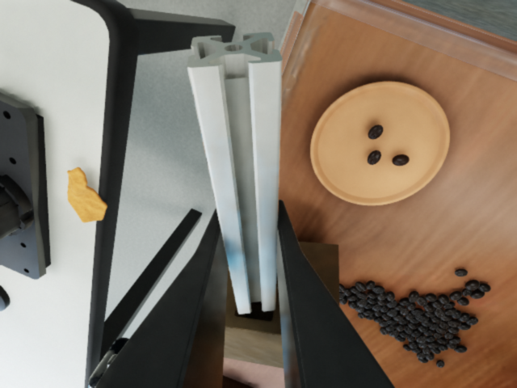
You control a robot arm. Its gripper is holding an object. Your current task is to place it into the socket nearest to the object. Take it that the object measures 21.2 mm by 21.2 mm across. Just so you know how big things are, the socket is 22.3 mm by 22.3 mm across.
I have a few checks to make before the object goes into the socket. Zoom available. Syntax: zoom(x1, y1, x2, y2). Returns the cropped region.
zoom(170, 190, 350, 370)
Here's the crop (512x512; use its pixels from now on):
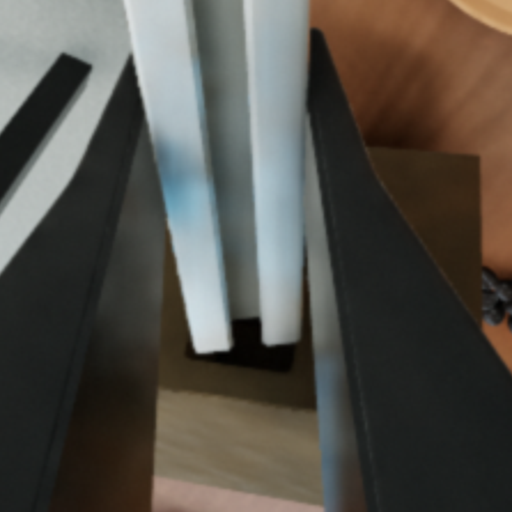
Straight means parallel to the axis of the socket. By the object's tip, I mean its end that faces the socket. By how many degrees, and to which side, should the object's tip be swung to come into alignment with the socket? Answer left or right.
4 degrees, right
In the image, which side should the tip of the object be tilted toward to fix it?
Right
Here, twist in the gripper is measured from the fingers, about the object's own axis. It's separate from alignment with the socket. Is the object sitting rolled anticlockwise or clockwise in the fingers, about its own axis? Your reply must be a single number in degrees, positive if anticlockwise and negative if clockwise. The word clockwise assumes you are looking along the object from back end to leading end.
6
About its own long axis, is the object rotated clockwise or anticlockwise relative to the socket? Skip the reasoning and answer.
Anticlockwise
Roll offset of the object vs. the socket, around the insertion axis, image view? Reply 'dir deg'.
ccw 17
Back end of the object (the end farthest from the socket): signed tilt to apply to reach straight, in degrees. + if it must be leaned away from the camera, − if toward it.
6°
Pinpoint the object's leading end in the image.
(243, 295)
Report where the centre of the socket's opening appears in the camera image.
(247, 314)
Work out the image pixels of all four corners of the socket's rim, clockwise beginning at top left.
(208, 261), (307, 273), (291, 374), (182, 358)
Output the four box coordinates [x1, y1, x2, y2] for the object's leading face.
[189, 242, 302, 353]
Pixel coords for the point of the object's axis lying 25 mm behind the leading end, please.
(237, 233)
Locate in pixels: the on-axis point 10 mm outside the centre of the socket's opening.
(241, 288)
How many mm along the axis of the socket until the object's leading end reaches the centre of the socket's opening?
7.5 mm
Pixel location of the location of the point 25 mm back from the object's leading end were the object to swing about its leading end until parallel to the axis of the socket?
(226, 222)
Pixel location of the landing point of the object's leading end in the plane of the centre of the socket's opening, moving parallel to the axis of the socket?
(247, 314)
